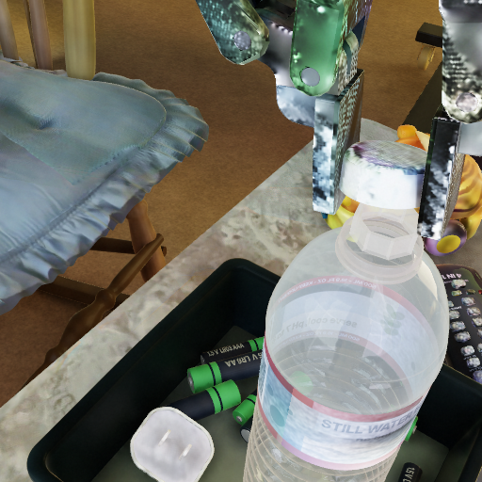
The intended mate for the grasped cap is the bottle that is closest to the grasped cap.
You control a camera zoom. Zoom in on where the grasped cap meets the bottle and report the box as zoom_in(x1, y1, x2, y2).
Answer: zoom_in(240, 110, 430, 300)
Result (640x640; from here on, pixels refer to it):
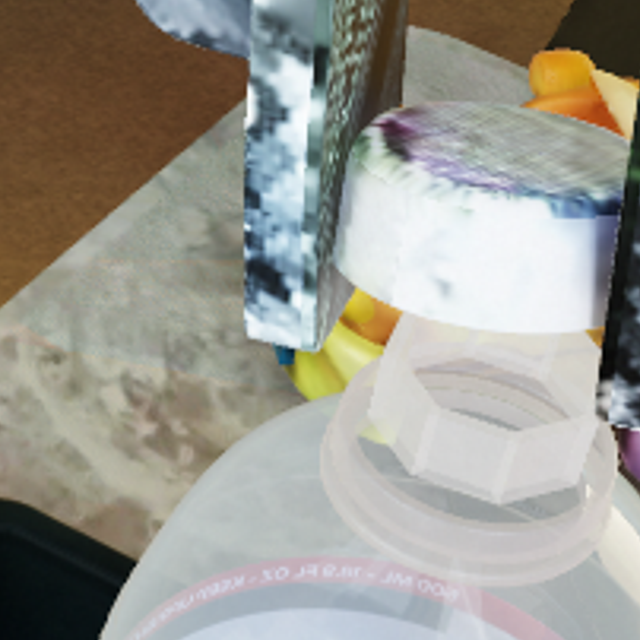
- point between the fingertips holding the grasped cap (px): [486, 319]
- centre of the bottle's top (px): [500, 361]
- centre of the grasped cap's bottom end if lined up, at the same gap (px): [537, 239]
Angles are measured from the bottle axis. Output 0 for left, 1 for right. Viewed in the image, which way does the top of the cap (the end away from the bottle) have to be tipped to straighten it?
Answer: 1
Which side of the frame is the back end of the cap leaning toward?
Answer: Left
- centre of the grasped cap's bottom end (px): [486, 268]
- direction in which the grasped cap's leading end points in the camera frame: [-0.06, 0.88, 0.46]
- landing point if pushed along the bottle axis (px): [451, 391]
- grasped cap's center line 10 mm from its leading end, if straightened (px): [513, 174]
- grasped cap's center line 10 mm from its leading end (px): [505, 158]
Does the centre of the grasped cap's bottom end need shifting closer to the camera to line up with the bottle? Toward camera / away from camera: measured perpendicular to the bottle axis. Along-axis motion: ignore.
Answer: no
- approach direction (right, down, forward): [-0.08, 0.72, 0.69]
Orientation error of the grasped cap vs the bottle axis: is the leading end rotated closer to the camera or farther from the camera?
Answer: closer
